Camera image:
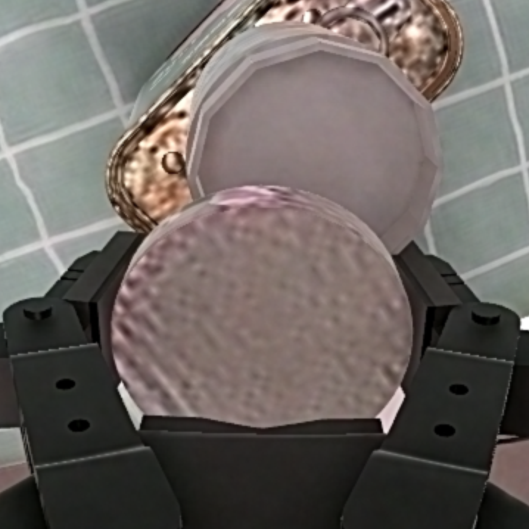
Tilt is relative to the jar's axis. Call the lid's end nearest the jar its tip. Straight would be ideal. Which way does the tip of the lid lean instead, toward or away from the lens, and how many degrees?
Away from the lens, 3°
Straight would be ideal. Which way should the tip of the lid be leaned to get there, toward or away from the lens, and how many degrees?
Toward the lens, 3°
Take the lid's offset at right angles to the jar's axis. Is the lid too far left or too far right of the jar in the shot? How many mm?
Left, 19.5 mm
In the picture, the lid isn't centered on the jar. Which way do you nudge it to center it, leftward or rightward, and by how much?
Rightward, 19.5 mm
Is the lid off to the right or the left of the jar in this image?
The left
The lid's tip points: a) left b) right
b
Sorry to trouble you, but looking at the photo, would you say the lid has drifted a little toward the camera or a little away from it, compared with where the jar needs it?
away
